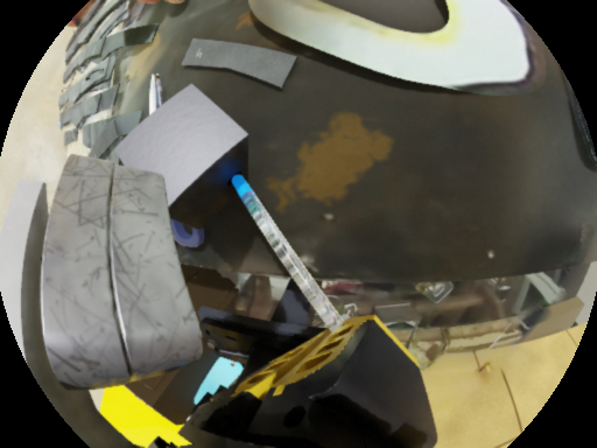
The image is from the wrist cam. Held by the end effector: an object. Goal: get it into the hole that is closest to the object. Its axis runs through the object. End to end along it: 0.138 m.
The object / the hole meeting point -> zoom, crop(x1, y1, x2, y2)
crop(180, 90, 300, 210)
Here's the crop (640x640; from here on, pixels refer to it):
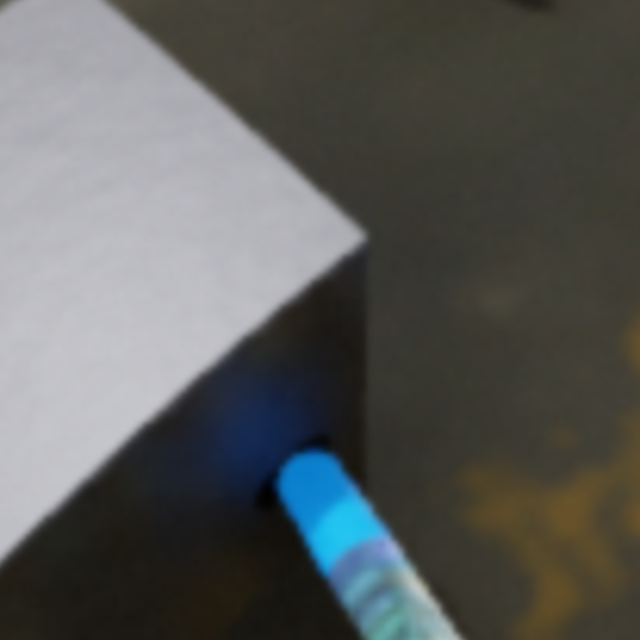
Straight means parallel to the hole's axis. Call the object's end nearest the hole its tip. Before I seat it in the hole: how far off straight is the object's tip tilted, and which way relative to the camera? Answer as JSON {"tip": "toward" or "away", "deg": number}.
{"tip": "away", "deg": 19}
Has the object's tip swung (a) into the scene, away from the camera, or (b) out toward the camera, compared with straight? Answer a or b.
a
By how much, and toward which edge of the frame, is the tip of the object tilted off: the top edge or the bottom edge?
10° toward the top edge
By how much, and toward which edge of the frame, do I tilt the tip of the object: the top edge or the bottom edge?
10° toward the bottom edge
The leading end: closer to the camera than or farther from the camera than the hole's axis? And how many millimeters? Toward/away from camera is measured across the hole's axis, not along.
Unclear from this view: somewhere between 15.0 mm closer and 3.0 mm closer. I'd look again from closer, or from another side.
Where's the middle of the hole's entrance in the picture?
(293, 472)
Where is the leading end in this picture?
(300, 466)
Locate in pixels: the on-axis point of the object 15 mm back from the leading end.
(361, 562)
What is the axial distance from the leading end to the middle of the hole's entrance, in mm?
2.2
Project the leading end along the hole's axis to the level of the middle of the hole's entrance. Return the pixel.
(287, 454)
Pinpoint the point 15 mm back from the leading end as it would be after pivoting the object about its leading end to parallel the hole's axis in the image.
(390, 557)
